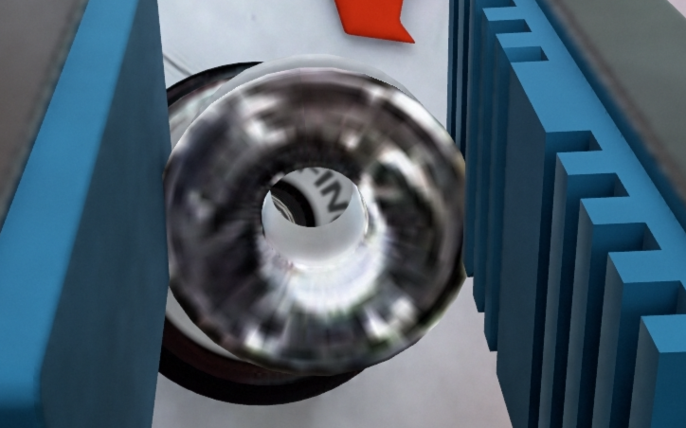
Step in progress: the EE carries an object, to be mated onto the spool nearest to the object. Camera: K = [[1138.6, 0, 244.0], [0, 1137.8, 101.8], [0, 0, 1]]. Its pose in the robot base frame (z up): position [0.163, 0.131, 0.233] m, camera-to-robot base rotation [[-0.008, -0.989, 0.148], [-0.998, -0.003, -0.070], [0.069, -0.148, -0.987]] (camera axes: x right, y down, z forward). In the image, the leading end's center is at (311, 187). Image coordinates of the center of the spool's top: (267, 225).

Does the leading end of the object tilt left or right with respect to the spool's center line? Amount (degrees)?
Right, 6°
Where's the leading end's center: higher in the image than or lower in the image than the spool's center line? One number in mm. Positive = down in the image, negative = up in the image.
-2
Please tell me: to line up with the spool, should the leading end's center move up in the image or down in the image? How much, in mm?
Down, 2 mm
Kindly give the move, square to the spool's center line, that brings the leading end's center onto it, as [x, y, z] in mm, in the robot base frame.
[-1.7, 0.8, 0.0]
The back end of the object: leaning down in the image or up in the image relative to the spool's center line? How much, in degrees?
Down, 20°
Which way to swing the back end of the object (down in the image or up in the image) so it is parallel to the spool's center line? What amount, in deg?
Up, 20°
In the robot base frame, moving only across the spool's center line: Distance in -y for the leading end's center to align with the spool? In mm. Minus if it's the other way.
-1
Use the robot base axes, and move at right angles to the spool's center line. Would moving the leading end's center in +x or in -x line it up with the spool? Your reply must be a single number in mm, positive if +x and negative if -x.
-2
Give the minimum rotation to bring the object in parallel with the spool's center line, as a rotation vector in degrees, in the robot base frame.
[6, 20, 0]
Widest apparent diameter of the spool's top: 314 px
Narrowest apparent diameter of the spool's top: 308 px
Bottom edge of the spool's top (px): (267, 386)
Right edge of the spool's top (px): (422, 226)
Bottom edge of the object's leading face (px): (311, 317)
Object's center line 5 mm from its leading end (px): (313, 206)
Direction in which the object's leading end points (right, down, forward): [0.03, -0.20, 0.98]
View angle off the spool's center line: 6°
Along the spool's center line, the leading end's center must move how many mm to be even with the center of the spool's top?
Hard to tell when looking along the axis: about 25 to 38 mm. A side view would settle it.
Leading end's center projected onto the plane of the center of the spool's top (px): (274, 208)
